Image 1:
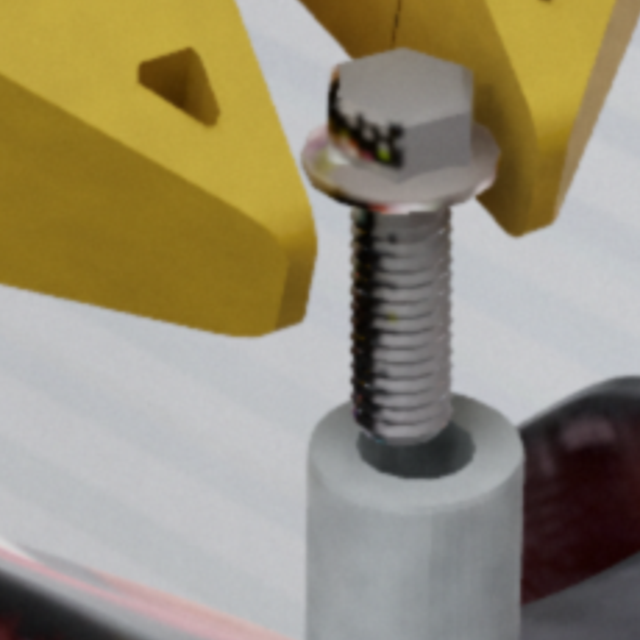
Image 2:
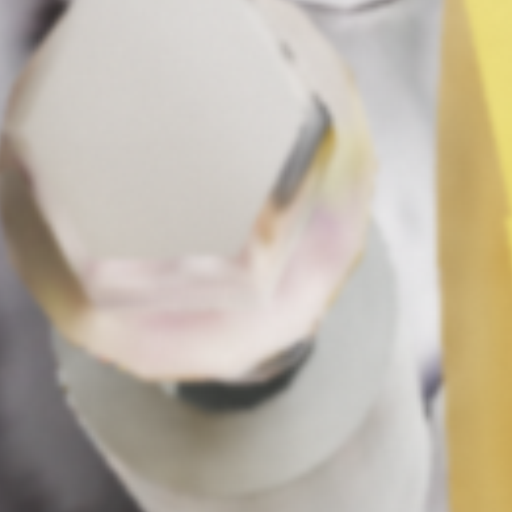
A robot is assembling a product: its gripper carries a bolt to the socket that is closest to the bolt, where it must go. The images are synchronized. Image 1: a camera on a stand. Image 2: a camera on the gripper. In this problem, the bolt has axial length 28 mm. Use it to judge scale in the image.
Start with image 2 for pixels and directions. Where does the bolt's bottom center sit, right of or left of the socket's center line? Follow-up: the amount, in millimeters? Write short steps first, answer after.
Bottom at (243, 297), socket at (223, 306)
Gap along the axis ≈ 2.0 mm
Pushed straight in, it lands at (248, 308)
Its miss has a component of 24.7 px right
Scale that way ≈ 23.02 px/mm
Offset = 24.7 / 23.02 = 1.1 mm
So: right, 1.1 mm
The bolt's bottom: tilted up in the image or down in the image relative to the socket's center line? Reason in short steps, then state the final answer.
Bottom at (243, 297)
20 mm back along its center line: (194, 184)
If it were straight, that would be at (187, 156)
The difference has a component of 28.7 px down in the image
At about 28.2 px/mm, that's 28.7 / 28.2 = 1.0 mm
Its tail end leans asin(1.0 / 20) = 3° that way, so its bottom points up in the image
So: up
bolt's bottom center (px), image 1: (402, 425)
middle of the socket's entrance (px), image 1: (416, 446)
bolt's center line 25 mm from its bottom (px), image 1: (396, 114)
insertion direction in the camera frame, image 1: [-0.03, 0.86, 0.52]
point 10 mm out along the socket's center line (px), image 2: (196, 243)
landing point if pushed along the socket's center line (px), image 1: (401, 449)
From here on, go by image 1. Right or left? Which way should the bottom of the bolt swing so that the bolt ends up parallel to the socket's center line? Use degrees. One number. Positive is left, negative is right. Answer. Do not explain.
+2
